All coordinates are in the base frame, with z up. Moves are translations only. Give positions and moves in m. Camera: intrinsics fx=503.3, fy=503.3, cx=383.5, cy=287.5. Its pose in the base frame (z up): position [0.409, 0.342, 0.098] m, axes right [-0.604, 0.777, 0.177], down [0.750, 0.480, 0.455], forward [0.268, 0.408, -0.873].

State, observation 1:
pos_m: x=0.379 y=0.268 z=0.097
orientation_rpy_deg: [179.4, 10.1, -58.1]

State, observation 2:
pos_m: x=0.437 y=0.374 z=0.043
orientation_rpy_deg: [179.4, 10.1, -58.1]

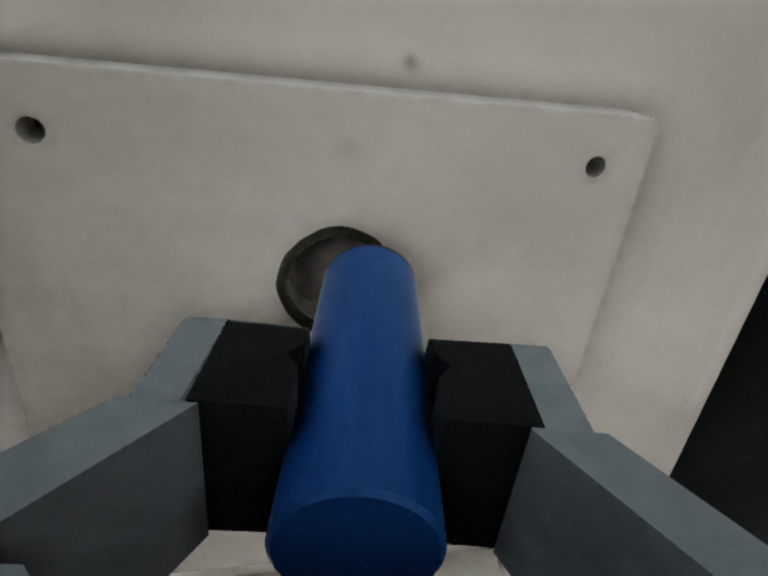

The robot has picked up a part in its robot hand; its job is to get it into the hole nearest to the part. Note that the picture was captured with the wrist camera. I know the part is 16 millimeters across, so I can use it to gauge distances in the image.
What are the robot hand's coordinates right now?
x=0.437 y=0.374 z=0.043
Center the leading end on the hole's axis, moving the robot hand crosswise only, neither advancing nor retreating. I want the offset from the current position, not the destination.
x=0.005 y=-0.003 z=0.000
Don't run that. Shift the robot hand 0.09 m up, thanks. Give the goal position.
x=0.437 y=0.374 z=0.133
